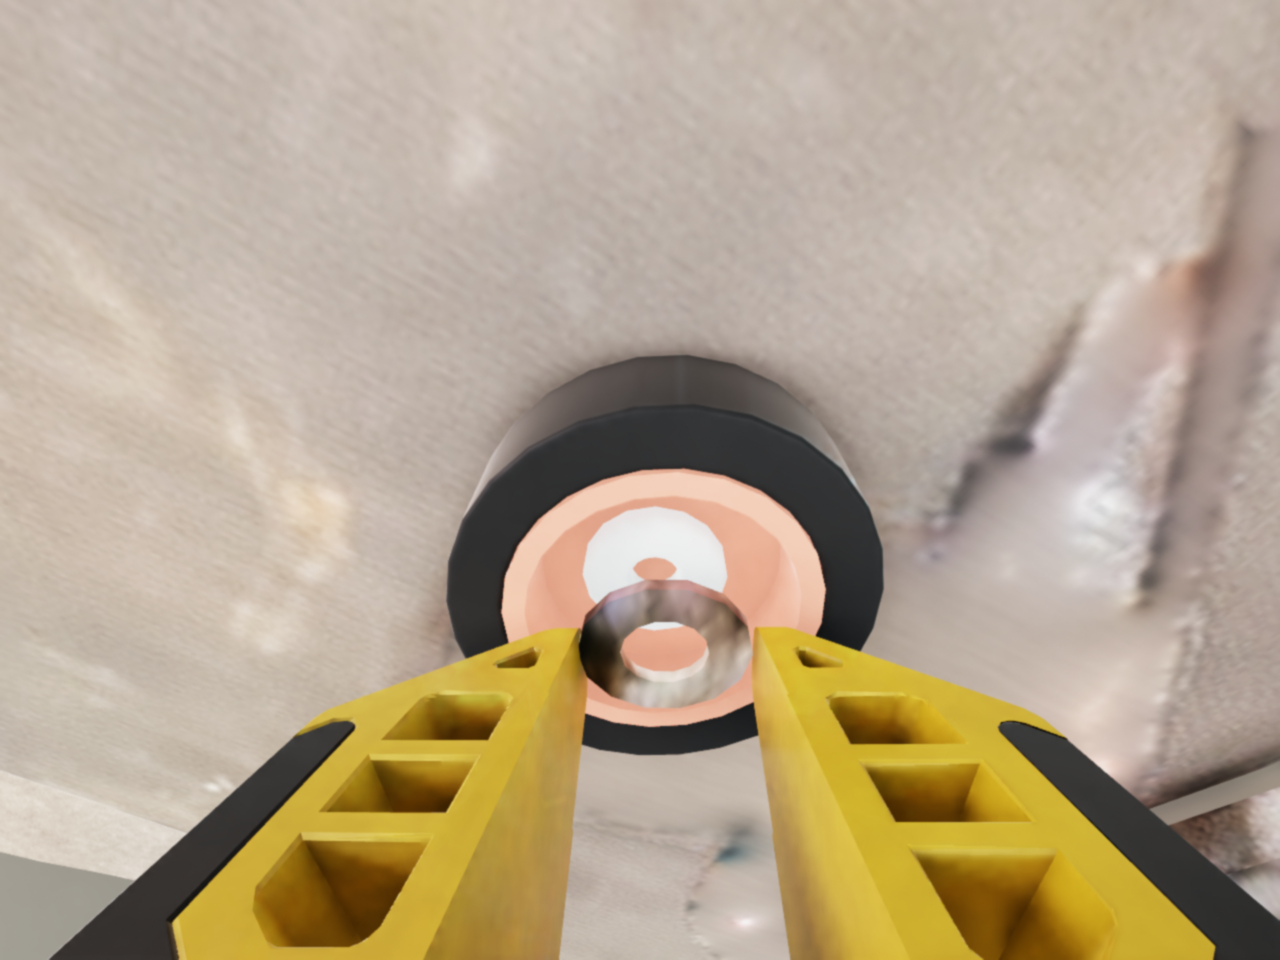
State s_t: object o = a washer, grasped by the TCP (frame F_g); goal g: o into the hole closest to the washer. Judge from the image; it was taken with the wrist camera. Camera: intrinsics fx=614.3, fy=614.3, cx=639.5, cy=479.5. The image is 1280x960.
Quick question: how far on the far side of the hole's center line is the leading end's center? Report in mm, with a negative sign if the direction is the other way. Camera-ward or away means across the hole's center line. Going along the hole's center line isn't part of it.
1.8

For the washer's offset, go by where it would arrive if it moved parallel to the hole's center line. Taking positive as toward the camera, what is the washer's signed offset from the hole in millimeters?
-1.8 mm

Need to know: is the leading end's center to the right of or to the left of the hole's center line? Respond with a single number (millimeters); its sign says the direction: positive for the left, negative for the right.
-0.6

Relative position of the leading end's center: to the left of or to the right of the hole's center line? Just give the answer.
right

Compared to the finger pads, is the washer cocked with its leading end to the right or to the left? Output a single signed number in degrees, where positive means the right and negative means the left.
0.1

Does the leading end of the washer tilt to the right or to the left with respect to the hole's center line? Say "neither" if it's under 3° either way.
neither
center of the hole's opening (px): [660, 617]
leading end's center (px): [664, 642]
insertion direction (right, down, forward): [0.02, -0.52, 0.85]
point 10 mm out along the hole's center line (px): [660, 666]
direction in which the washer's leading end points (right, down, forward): [0.03, -0.54, 0.84]
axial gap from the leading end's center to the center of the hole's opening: 3.6 mm
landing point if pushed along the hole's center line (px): [664, 625]
